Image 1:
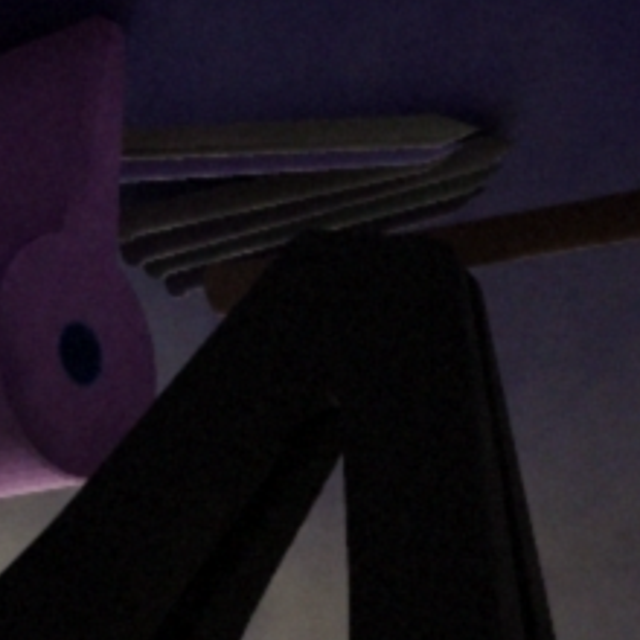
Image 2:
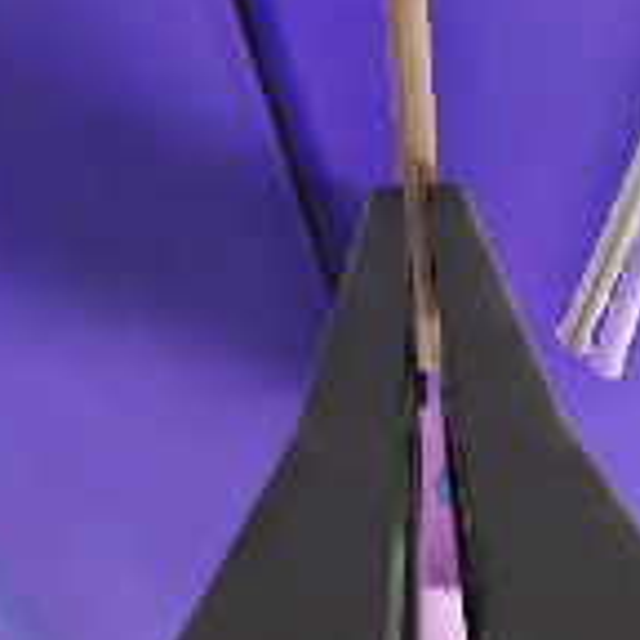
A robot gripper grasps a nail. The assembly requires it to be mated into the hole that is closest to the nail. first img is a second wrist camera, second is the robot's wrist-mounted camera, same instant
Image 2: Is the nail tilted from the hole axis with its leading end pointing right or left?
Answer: Left

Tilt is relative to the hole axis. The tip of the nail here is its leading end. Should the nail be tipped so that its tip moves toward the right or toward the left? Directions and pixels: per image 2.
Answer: Its tip should move toward the right.

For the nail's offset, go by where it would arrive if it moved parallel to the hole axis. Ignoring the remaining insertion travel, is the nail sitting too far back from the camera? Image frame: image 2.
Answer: Yes.

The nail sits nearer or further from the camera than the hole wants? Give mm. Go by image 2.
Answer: Further, 3.0 mm.
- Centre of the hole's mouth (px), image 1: (80, 353)
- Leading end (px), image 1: (213, 289)
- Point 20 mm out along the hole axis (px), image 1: (254, 312)
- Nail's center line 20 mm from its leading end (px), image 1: (426, 251)
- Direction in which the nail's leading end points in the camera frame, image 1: [-0.88, 0.19, 0.43]
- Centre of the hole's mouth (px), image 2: (465, 482)
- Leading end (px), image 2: (429, 354)
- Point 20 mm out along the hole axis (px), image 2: (428, 345)
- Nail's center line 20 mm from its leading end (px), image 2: (418, 198)
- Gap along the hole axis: 15.8 mm
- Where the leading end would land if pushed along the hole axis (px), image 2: (458, 460)
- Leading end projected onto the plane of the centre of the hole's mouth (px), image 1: (79, 322)
